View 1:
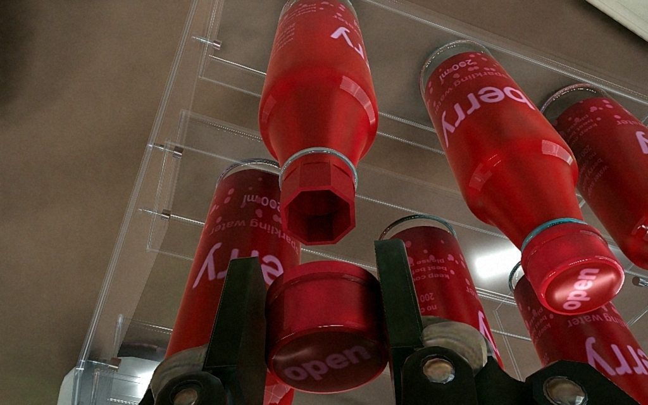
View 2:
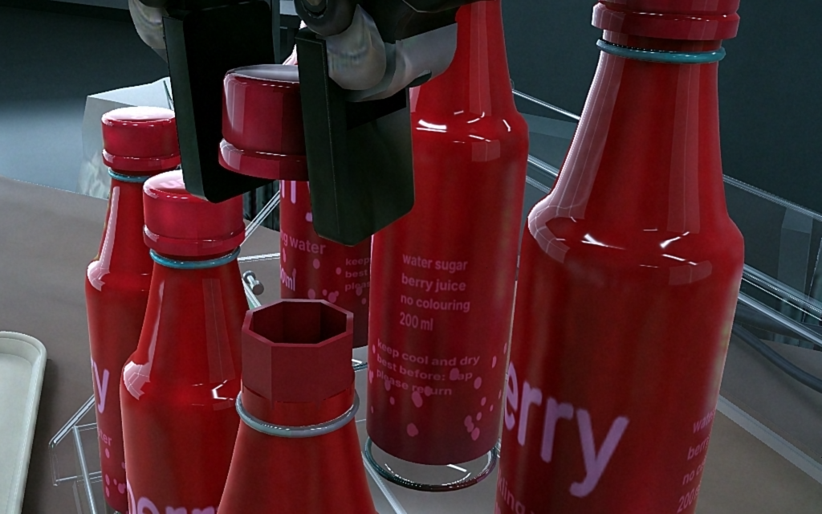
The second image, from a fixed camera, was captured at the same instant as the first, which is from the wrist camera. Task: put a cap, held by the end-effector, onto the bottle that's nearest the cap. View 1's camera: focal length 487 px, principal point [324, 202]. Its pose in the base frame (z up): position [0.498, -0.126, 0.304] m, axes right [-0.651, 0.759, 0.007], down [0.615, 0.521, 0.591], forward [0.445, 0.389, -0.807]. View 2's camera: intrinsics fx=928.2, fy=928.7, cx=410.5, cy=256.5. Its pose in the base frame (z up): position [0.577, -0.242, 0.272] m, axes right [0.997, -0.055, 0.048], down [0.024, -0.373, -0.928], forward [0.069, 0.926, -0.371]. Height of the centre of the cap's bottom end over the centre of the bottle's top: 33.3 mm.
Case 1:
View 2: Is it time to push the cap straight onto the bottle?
Not yet. Swing the cap's back end 4° towards the camera, pivoting on its leading end. Move the cap 0.8 mm right and 1.6 mm towards the camera. Then push it straight on.
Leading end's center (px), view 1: [324, 301]
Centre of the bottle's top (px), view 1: [317, 216]
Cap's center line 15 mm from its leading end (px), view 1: [327, 354]
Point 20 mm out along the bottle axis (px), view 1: [317, 262]
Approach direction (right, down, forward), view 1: [-0.01, -0.59, 0.81]
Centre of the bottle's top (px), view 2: [298, 321]
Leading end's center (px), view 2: [295, 163]
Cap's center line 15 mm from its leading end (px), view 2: [298, 86]
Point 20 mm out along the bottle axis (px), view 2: [299, 230]
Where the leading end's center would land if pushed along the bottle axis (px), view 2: [295, 318]
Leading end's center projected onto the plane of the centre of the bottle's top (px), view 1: [323, 217]
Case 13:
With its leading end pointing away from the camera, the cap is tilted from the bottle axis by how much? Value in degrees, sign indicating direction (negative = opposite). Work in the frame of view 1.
-4
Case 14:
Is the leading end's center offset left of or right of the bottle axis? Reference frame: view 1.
Right
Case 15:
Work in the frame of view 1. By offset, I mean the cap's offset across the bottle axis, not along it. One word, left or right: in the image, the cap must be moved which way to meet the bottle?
left
